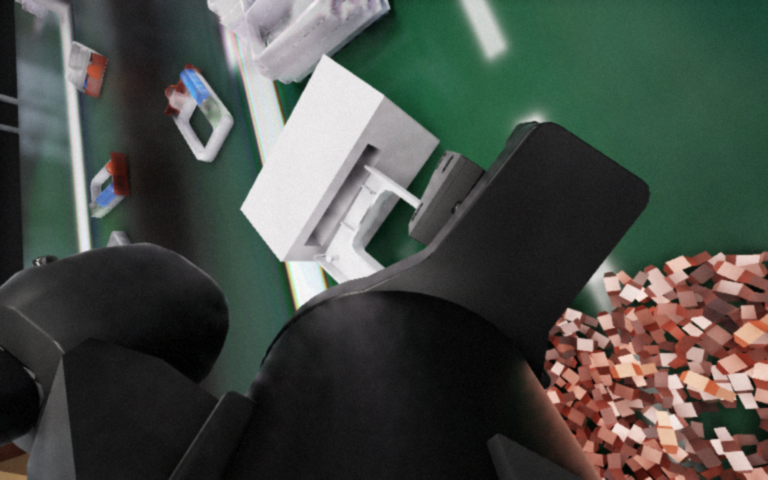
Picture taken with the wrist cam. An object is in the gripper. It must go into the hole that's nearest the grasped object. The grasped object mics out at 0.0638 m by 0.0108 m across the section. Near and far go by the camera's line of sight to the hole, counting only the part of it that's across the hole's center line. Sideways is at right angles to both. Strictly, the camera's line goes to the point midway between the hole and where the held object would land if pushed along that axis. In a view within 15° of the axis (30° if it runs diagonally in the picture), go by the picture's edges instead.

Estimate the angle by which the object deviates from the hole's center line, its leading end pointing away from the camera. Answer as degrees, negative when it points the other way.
-4

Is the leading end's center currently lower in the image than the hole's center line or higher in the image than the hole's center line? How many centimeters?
Lower, 0.6 cm

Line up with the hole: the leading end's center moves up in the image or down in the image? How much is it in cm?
Up, 0.6 cm

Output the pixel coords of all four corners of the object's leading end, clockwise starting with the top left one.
(365,164), (375,168), (324,257), (312,258)

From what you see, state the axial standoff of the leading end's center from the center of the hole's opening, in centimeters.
0.2 cm

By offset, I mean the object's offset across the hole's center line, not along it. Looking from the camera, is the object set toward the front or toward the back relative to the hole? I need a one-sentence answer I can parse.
It is set toward the back.

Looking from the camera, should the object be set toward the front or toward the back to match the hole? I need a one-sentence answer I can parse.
It should be set toward the front.

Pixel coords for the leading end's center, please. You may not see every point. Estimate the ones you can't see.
(343,214)

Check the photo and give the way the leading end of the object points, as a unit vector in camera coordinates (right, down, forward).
[-0.72, -0.59, 0.37]

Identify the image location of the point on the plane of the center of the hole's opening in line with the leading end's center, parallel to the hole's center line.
(340,211)

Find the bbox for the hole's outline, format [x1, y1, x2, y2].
[303, 143, 383, 246]

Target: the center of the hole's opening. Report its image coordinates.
(342,199)
